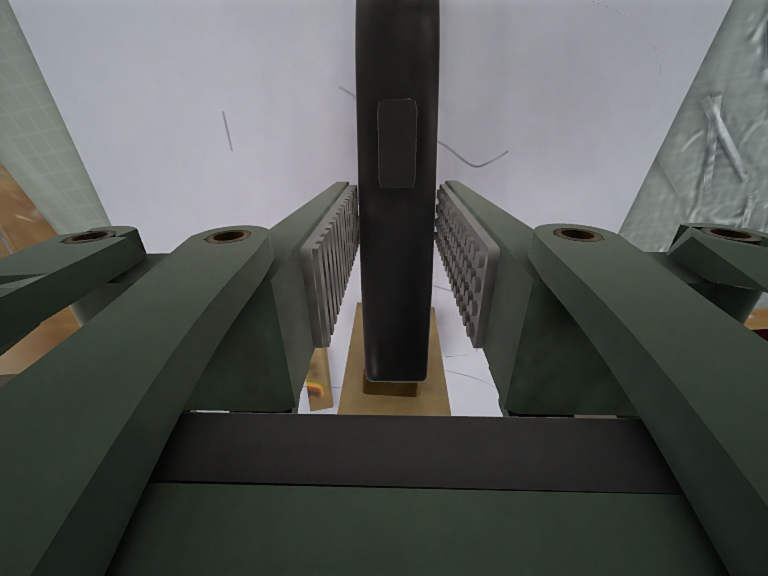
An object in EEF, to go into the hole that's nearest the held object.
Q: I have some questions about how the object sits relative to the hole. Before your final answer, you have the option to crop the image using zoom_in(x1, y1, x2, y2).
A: zoom_in(220, 170, 540, 490)
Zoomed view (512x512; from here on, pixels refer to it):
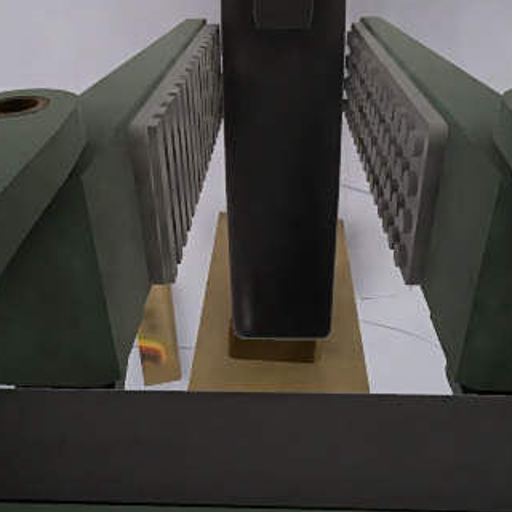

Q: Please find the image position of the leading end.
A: [281, 321]

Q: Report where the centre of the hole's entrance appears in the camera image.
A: [274, 338]

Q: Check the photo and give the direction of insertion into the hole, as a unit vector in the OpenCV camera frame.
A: [-0.04, 0.83, 0.56]

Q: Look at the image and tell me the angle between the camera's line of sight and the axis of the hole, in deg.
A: 40 degrees

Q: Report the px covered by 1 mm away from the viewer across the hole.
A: 2.5

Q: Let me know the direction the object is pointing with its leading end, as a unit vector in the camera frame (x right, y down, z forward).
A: [0.02, 0.89, 0.45]

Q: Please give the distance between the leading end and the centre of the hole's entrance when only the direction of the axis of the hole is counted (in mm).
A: 9.5 mm

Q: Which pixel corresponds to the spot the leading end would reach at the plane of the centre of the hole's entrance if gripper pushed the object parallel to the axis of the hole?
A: [279, 342]

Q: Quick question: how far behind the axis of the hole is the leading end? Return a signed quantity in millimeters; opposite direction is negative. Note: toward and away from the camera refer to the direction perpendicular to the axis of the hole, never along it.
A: -1.5

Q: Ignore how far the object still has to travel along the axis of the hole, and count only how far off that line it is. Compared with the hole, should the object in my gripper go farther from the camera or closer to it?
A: It should go farther from the camera.

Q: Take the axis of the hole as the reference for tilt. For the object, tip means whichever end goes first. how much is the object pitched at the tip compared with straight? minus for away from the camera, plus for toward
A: +7°

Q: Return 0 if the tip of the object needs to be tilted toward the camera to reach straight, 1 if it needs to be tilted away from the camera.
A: 1

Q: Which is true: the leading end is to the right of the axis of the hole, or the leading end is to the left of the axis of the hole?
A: right

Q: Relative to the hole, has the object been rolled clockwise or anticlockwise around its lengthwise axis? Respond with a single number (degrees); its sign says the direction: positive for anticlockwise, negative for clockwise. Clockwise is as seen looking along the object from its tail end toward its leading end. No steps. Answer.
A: 0

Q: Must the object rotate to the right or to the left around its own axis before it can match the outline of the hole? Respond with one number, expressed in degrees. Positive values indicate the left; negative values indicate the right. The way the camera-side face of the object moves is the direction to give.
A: 0
